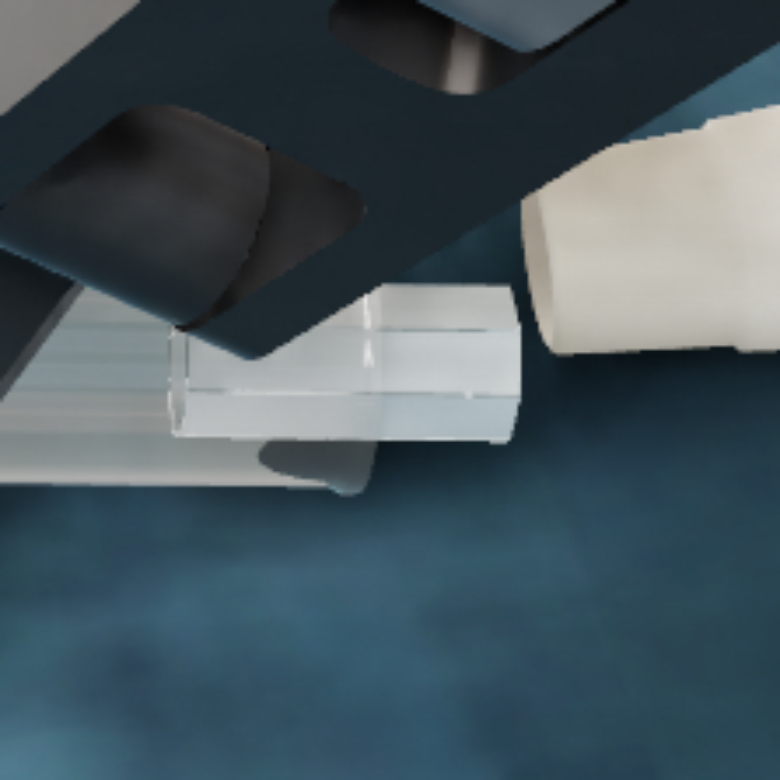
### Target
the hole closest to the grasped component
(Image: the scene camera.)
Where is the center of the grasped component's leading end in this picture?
[502, 363]

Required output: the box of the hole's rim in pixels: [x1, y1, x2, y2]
[521, 174, 554, 343]

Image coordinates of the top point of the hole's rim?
[525, 173]

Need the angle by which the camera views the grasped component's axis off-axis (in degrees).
77°

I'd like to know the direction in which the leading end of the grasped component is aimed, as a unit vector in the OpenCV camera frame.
[1.00, 0.02, 0.08]

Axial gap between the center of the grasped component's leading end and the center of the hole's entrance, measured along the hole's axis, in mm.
4.0 mm

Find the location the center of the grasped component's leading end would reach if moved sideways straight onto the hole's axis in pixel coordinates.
[485, 265]

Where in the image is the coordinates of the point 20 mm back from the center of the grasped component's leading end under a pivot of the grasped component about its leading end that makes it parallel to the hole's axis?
[236, 396]

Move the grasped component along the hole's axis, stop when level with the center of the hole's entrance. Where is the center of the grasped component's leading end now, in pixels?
[555, 356]

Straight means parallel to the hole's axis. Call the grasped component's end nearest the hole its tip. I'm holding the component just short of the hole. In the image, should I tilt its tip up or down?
Up

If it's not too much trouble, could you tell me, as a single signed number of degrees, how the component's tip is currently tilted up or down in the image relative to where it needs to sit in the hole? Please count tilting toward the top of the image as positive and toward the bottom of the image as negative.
-8°

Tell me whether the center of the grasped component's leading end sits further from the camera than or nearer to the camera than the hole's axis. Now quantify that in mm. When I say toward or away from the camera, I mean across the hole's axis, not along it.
nearer, 2.2 mm

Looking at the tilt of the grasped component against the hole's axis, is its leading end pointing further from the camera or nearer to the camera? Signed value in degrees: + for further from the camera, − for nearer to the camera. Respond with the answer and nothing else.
7

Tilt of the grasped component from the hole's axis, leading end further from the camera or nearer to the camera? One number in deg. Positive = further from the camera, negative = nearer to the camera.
7
